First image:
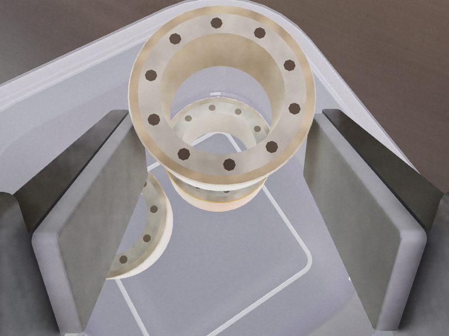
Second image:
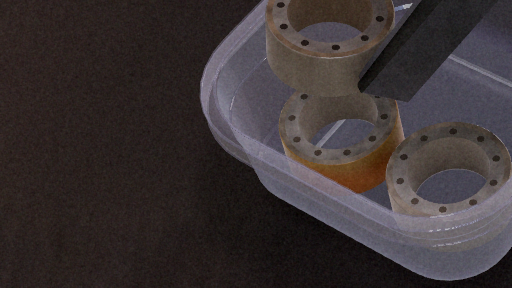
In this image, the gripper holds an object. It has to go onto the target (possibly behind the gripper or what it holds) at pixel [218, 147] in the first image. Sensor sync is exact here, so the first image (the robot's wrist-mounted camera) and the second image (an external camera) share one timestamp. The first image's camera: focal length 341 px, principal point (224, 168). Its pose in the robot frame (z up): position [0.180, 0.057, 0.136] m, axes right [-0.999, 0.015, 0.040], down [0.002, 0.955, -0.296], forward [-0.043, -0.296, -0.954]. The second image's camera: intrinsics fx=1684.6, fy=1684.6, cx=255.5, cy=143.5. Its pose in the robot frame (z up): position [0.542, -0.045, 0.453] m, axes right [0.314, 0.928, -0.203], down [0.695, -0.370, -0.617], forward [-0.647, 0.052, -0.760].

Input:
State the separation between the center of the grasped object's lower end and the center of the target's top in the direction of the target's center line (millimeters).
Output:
32.3 mm
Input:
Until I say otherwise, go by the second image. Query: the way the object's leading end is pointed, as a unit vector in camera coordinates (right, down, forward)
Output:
[0.03, 0.66, 0.75]
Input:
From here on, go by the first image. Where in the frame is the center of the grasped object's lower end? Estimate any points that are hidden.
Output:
(221, 114)
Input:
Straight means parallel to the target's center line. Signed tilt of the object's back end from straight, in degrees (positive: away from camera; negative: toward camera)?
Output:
-10°
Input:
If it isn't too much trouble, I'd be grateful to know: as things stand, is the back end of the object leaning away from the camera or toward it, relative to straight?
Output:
Toward
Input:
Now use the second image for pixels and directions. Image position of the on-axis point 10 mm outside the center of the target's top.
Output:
(332, 98)
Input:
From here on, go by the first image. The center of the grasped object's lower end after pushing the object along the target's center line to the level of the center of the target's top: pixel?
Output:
(218, 154)
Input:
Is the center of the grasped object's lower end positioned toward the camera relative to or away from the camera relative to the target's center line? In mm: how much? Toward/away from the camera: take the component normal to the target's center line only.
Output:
Toward, 3.0 mm
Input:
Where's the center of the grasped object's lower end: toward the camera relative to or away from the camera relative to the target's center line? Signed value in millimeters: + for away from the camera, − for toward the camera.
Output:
-3.0
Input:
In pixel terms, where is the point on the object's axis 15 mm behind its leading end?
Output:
(222, 96)
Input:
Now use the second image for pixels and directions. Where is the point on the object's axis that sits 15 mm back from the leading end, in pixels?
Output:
(329, 18)
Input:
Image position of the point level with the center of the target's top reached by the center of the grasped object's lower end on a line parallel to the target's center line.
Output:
(346, 114)
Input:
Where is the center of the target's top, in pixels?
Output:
(337, 117)
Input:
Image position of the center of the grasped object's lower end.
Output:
(329, 51)
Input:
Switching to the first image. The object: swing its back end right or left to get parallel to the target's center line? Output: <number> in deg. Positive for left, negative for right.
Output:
0
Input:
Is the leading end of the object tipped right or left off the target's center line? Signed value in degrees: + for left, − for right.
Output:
0
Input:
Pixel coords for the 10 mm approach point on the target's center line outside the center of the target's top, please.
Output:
(219, 136)
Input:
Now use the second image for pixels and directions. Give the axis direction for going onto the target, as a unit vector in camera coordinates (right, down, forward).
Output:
[0.20, 0.62, 0.76]
